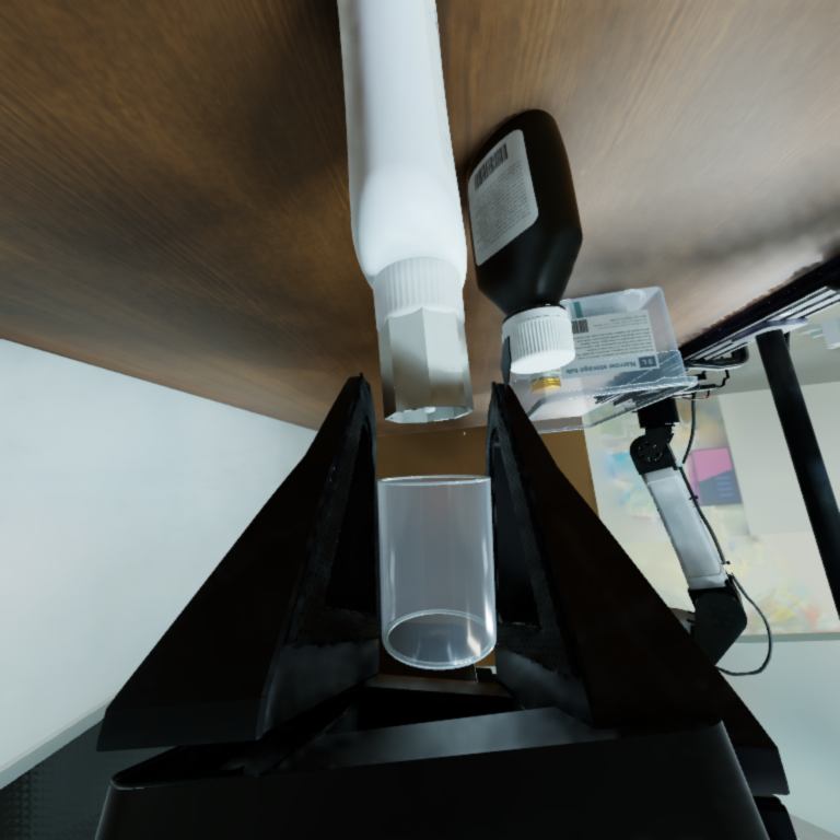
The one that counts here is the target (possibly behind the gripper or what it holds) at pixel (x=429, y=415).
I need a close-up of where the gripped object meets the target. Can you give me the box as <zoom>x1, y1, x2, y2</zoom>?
<zoom>250, 310, 610, 670</zoom>
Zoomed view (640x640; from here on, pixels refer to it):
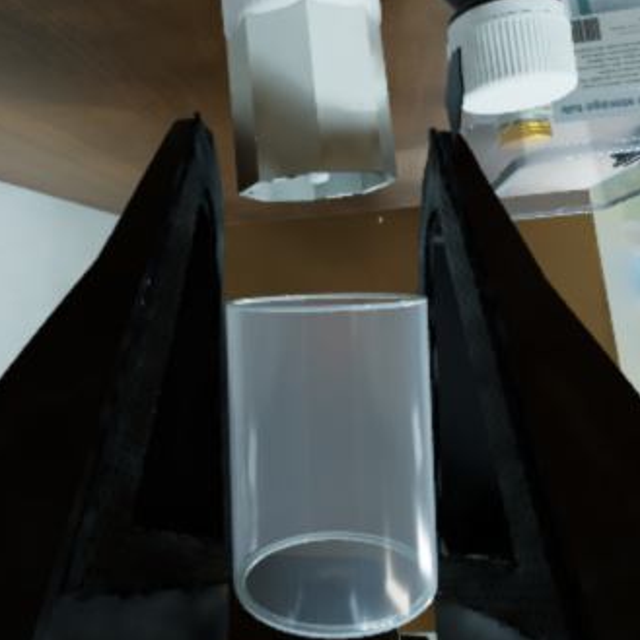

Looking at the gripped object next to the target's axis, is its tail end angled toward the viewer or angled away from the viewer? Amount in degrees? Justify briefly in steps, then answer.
If it were straight, the gripped object would be seen about 90° from end-on
It's seen about 93° from end-on
Its tail end leans 93 - 90 = 3° away from the viewer, so its leading end points toward the viewer
=> 3 deg away

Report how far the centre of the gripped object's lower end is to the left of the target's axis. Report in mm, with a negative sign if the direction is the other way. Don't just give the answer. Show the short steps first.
Leading end at (325, 298), target at (318, 187)
Gap along the axis ≈ 17.7 mm
Pushed straight on, it lands at (314, 187)
Its miss has a component of 3.6 px to the left
Scale that way ≈ 6.23 px/mm
Offset = 3.6 / 6.23 = 0.6 mm
=> 0.6

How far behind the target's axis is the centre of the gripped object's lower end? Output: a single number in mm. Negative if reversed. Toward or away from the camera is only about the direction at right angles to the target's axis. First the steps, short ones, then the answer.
Leading end at (325, 298), target at (318, 187)
Gap along the axis ≈ 17.7 mm
Pushed straight on, it lands at (314, 187)
Its miss has a component of 0.1 px toward the viewer
Scale that way ≈ 1.07 px/mm
Offset = 0.1 / 1.07 = 0.1 mm
=> -0.1

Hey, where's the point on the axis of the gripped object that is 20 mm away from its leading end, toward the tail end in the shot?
(330, 430)

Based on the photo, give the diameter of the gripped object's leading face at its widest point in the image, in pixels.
200

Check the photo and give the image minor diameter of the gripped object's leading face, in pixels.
12

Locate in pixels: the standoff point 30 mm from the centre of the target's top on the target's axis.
(337, 379)

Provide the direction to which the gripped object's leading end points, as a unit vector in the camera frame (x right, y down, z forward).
[-0.03, -0.99, 0.11]
